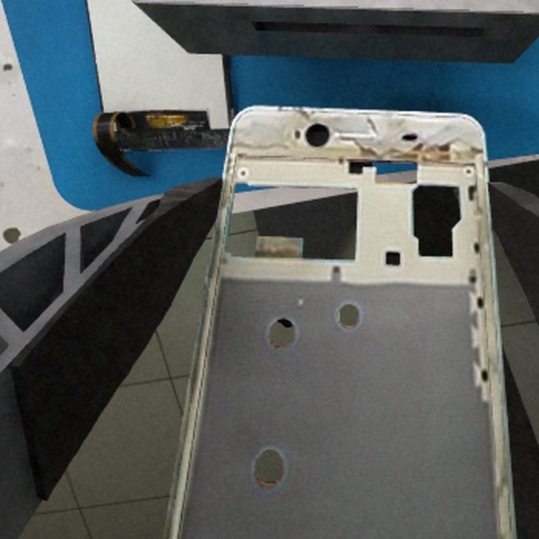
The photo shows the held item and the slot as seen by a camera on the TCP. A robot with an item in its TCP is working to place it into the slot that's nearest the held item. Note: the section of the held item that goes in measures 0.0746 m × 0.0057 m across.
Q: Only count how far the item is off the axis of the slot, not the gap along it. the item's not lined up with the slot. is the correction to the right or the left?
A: to the right
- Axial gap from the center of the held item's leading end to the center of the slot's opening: 27.3 mm
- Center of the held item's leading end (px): (359, 111)
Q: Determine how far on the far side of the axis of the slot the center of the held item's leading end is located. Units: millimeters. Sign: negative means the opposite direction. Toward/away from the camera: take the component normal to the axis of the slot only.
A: 0.5
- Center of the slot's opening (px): (369, 29)
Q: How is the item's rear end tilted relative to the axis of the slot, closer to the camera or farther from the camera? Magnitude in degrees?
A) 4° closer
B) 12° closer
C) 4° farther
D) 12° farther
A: A
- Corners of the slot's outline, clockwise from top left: (250, 21), (491, 28), (484, 37), (256, 30)
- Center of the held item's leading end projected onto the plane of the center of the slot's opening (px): (362, 29)
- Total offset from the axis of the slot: 2.4 mm
